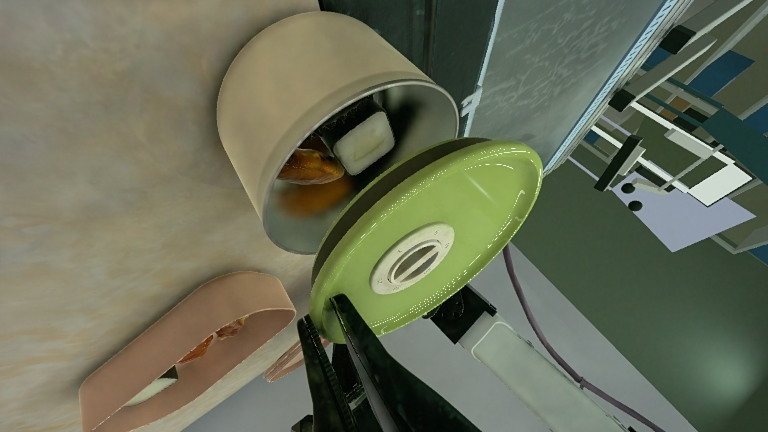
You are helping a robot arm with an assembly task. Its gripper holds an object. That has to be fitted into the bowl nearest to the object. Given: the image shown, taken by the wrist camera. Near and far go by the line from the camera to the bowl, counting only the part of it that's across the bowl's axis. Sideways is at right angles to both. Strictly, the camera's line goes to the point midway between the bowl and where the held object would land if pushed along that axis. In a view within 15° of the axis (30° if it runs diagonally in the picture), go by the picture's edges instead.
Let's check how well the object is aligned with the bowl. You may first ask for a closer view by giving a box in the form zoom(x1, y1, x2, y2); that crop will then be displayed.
zoom(140, 0, 550, 410)
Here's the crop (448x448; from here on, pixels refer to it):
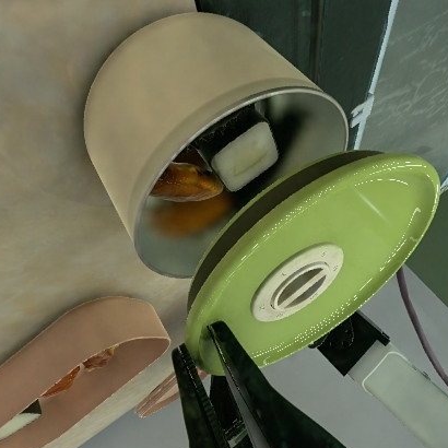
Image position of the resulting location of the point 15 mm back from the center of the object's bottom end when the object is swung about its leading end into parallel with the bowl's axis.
(326, 287)
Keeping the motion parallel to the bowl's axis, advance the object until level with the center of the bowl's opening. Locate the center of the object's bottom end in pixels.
(255, 201)
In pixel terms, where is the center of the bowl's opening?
(253, 202)
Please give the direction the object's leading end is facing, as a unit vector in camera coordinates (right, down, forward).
[-0.51, -0.65, 0.56]
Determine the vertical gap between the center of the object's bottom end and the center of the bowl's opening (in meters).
0.0385 m
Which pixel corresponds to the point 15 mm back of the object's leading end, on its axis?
(325, 285)
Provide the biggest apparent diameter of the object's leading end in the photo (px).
257 px
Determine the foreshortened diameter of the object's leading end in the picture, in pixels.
122 px
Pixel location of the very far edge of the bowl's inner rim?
(281, 235)
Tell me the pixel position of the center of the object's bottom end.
(304, 260)
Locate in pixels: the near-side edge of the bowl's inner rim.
(197, 134)
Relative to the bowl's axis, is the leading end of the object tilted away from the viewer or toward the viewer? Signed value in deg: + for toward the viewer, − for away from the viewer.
-10.4
